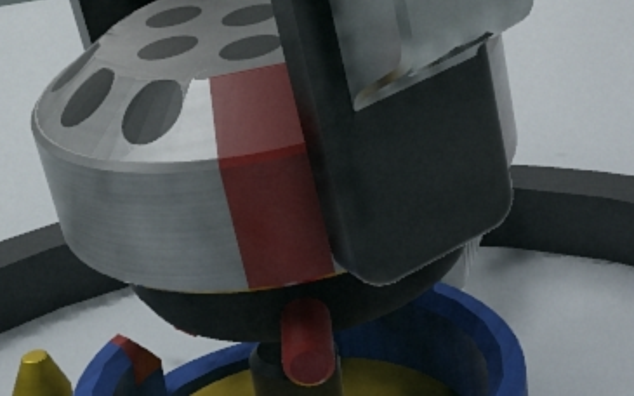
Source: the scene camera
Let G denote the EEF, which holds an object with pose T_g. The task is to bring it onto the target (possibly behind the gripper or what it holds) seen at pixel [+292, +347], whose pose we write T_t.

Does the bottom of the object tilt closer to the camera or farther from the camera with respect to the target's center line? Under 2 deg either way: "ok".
Farther
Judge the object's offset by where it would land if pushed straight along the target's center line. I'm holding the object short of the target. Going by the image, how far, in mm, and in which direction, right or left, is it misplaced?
3.4 mm, right
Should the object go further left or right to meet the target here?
left
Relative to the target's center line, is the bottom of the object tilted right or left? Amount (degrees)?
Right, 5 deg
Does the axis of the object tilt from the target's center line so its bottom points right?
Yes
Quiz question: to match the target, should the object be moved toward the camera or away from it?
Toward it
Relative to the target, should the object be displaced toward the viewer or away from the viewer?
Toward the viewer
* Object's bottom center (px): [303, 245]
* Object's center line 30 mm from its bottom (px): [258, 50]
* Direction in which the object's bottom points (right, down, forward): [0.21, 0.92, 0.33]
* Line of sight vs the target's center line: 60 deg
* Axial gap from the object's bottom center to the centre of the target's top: 8.3 mm
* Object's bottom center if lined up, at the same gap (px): [284, 291]
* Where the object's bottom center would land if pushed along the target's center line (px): [310, 298]
